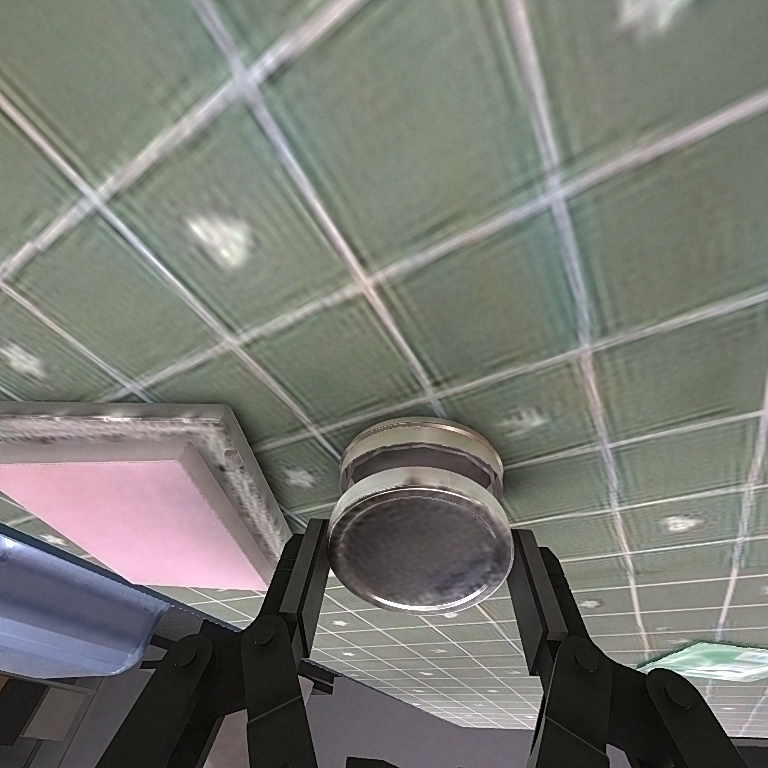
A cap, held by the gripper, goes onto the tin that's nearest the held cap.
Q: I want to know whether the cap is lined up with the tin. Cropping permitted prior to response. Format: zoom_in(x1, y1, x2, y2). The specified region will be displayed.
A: zoom_in(270, 370, 570, 670)
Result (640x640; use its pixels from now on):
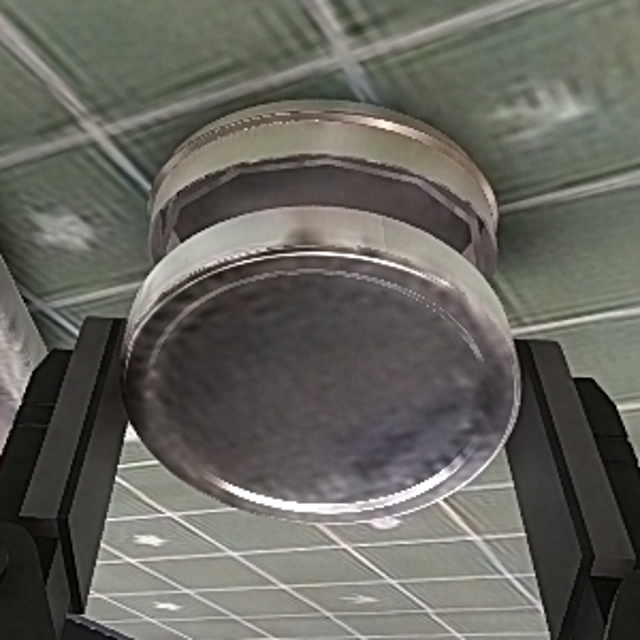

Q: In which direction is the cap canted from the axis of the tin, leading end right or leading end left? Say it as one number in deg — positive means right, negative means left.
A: -1

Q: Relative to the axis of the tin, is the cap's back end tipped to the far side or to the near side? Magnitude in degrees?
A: near side, 16°

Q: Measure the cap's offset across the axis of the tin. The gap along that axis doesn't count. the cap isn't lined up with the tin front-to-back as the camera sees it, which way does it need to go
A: forward, toward the camera

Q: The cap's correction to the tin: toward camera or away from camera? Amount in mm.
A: Toward camera, 5.4 mm.

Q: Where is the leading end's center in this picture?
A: (315,357)

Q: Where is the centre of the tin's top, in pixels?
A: (319,263)

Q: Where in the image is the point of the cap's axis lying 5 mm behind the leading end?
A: (315,381)

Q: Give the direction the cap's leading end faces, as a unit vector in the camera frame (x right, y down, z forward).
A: [0.07, -0.44, 0.90]

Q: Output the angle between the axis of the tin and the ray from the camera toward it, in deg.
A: 59°

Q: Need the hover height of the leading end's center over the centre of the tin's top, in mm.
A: 15.3 mm

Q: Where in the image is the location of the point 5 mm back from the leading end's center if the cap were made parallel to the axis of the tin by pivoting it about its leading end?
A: (315,386)

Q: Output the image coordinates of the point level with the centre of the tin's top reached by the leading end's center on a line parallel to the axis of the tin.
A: (316,278)

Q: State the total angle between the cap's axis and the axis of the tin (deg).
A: 16°
